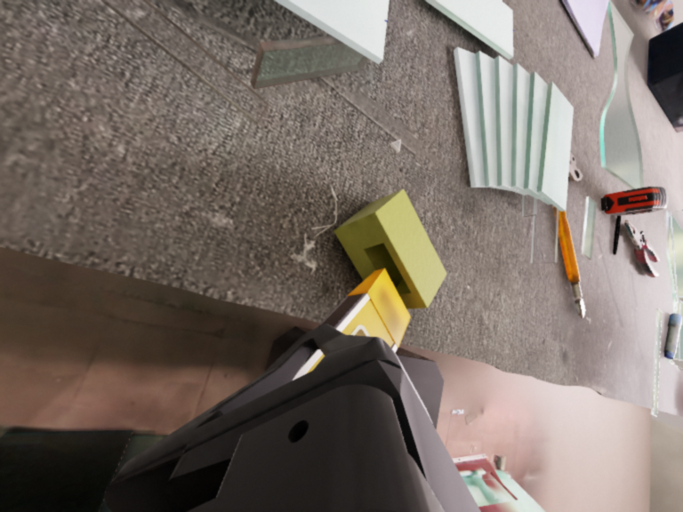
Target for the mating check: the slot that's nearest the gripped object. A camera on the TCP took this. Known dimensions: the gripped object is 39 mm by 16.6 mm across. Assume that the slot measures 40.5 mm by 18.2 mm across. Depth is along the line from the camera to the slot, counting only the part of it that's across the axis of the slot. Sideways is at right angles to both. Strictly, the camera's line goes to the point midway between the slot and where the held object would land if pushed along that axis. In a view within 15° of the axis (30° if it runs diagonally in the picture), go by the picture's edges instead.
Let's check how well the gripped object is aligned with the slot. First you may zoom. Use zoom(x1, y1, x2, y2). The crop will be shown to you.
zoom(320, 200, 480, 360)
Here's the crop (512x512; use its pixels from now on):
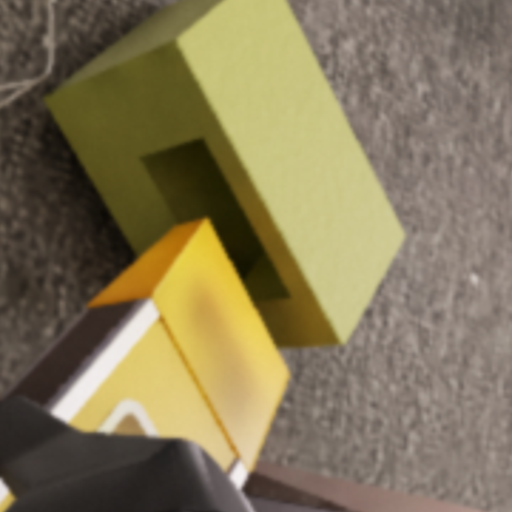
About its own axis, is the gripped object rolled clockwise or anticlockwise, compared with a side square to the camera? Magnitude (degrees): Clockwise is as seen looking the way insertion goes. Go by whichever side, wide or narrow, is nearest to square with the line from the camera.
Clockwise, 34 degrees
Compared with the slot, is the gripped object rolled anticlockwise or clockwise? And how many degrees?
0 degrees
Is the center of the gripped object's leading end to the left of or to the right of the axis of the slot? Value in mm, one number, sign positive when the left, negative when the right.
-12.5
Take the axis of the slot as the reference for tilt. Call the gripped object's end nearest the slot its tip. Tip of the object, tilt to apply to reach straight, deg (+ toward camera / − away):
4°
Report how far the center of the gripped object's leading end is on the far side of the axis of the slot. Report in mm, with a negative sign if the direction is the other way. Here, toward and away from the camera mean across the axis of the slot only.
+4.4
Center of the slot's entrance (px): [214, 226]
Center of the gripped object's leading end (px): [234, 299]
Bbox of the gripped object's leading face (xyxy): [176, 216, 291, 376]
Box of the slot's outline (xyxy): [139, 137, 292, 305]
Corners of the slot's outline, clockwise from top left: [139, 157], [202, 137], [292, 298], [225, 305]
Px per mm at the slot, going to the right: 4.7
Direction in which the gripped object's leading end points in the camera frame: [0.56, -0.45, 0.69]
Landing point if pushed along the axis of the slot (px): [252, 273]
